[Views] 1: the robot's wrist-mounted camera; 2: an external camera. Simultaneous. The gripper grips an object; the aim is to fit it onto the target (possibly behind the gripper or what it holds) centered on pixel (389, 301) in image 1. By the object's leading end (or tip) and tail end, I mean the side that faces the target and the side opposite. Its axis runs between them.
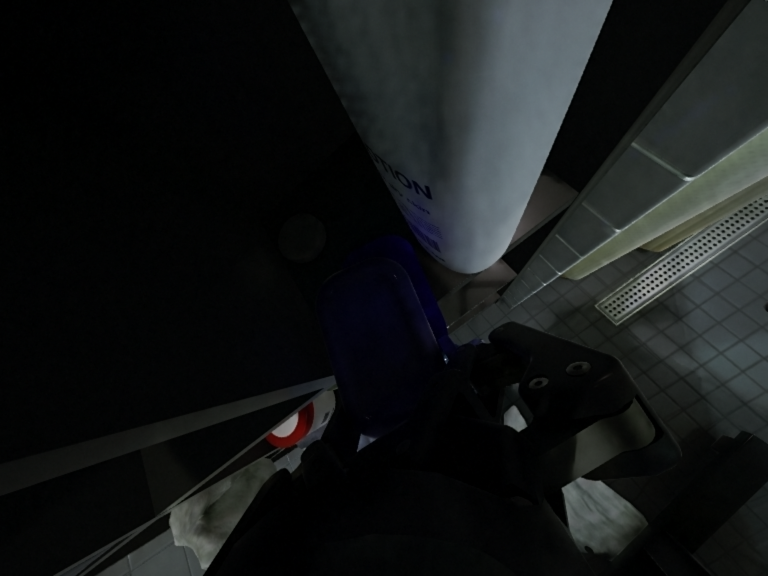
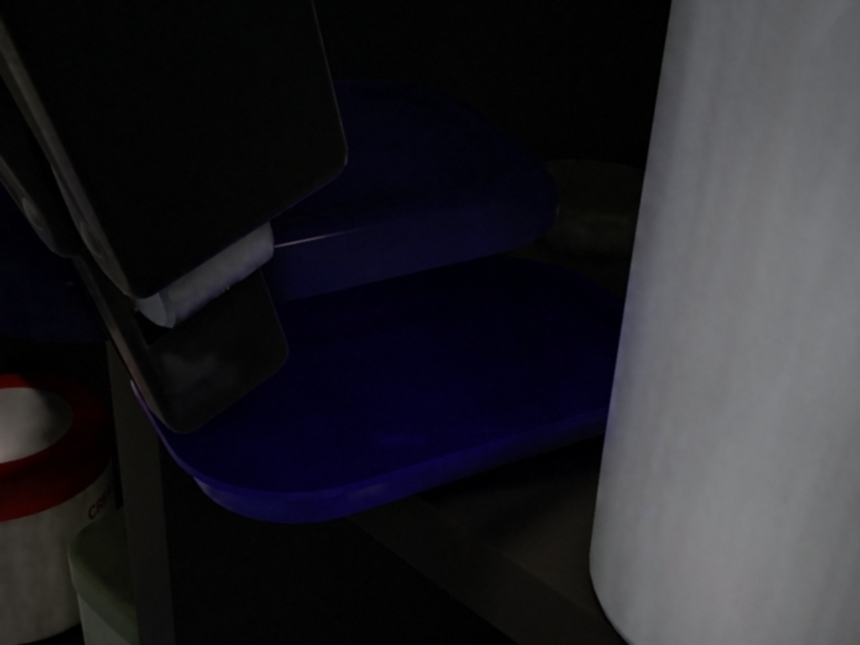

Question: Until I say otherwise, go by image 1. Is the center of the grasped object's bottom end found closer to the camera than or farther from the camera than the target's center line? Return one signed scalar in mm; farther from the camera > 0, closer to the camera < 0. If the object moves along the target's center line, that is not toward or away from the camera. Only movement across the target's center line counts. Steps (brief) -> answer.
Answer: Image 1: leading end at (378,341), target at (389,301)
Image 2: leading end at (255,196), target at (414,349)
Let g be the gap along the axis, d the offset away from image 1's camera, and s the offset downward in image 1
s ≈ 29.9 mm
In image 1 it looks -4.9 mm out along the axis: 0.33 g + 0.92 d - 0.21 s = -4.9
In image 2 it looks 26.5 mm out along the axis: 0.87 g + 0.5 d + 0.03 s = 26.5
Solving: g = 36.0 mm, d = -11.4 mm
Answer: -11.4
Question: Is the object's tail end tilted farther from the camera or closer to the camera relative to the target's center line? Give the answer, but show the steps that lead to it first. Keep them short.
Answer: If it were straight, the object would be seen about 20° from end-on
It's seen about 14° from end-on
Its tail end leans 20 - 14 = 6° closer to the camera, so its leading end points farther from the camera
Answer: closer
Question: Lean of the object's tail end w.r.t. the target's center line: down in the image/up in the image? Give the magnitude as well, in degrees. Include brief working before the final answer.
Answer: Leading end at (378,341)
10 mm back along its center line: (374,341)
If it were straight, that would be at (372,341)
The difference has a component of 0.6 px up in the image
At about 1.67 px/mm, that's 0.6 / 1.67 = 0.4 mm
Its tail end leans asin(0.4 / 10) = 2° that way, so its leading end points down in the image
Answer: up, 2 degrees
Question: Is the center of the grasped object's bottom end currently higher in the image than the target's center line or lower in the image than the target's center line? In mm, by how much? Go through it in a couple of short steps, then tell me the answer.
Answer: Leading end at (378,341), target at (389,301)
Gap along the axis ≈ 35.9 mm
Pushed straight on, it lands at (393,341)
Its miss has a component of 37.9 px down in the image
Scale that way ≈ 1.27 px/mm
Offset = 37.9 / 1.27 = 29.8 mm
Answer: lower, 29.8 mm
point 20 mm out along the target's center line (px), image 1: (380,297)
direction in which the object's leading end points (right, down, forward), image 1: [0.22, 0.21, 0.95]
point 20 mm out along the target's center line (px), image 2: (419,262)
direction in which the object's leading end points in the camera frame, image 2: [-0.08, 0.83, 0.56]
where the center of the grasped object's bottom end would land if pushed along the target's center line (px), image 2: (260,364)
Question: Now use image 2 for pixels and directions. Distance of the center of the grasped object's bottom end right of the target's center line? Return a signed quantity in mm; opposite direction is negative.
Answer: -31.3
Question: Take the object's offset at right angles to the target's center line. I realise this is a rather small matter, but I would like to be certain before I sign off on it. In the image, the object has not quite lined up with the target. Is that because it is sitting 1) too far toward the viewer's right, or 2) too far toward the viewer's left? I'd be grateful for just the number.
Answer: 2
